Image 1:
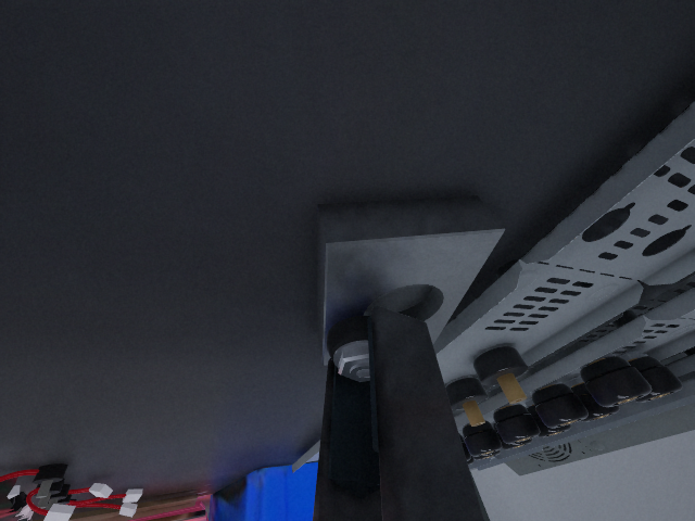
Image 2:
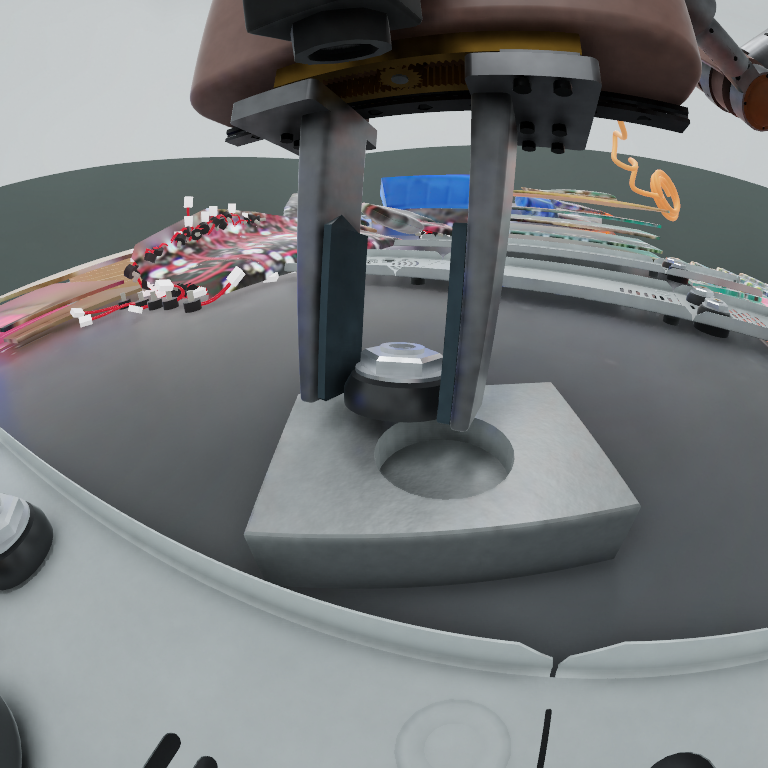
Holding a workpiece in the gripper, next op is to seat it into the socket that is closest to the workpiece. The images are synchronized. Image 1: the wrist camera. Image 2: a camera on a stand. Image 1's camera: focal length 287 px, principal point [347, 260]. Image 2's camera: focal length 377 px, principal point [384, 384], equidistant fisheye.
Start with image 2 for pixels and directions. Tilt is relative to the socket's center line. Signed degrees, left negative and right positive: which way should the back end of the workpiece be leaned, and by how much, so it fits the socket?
-4°

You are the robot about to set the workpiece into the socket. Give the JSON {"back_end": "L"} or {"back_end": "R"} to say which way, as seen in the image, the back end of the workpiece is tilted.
{"back_end": "R"}

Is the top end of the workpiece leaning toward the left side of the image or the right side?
Right side

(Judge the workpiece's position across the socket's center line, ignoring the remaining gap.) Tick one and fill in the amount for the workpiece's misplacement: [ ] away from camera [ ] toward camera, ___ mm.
Away from camera, 16 mm

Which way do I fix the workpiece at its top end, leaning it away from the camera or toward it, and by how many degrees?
Toward the camera, 11°

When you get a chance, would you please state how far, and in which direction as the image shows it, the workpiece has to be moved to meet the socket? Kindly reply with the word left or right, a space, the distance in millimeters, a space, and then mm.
right 11 mm
